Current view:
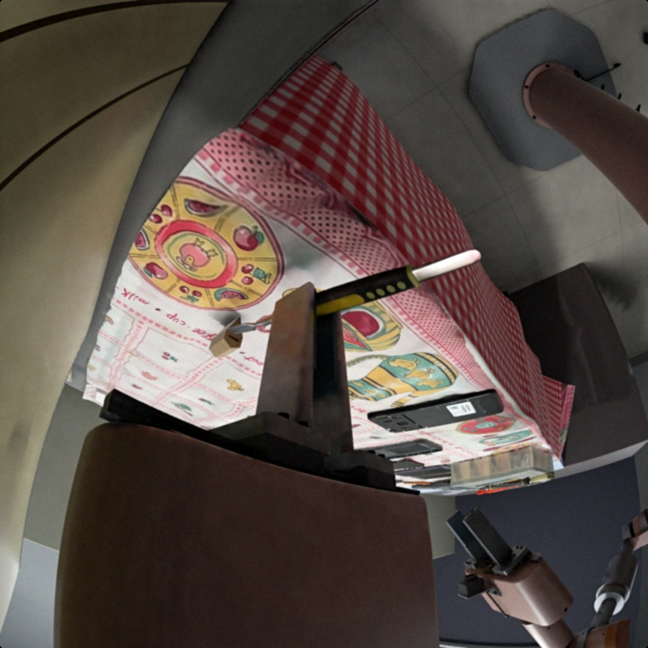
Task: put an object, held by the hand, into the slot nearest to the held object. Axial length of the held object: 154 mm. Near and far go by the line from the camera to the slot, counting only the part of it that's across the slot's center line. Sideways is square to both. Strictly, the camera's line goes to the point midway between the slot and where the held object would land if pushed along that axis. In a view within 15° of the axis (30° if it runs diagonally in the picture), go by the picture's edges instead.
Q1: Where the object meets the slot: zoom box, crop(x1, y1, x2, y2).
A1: crop(170, 290, 270, 390)
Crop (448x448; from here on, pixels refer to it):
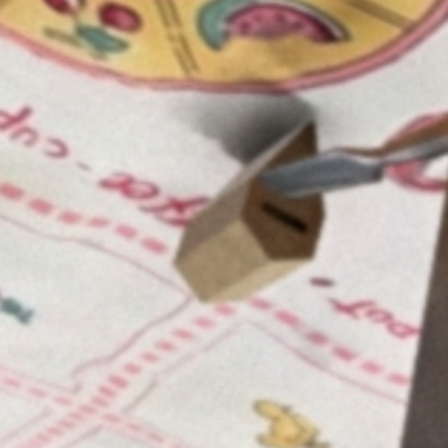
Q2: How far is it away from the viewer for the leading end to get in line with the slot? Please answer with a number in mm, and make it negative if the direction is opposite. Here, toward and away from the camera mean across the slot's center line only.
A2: 3
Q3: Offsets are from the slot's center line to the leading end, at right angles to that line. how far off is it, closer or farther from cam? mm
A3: closer, 3 mm
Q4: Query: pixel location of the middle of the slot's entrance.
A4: [284, 217]
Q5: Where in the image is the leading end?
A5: [268, 188]
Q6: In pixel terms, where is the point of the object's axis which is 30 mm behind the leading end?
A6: [394, 147]
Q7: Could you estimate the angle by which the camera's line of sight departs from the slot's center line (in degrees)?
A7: 37 degrees
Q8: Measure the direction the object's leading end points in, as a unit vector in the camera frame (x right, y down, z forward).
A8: [-0.76, 0.20, 0.62]
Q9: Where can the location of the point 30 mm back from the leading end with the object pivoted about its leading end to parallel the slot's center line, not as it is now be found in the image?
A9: [384, 111]
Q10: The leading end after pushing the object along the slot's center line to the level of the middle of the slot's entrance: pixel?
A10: [252, 200]
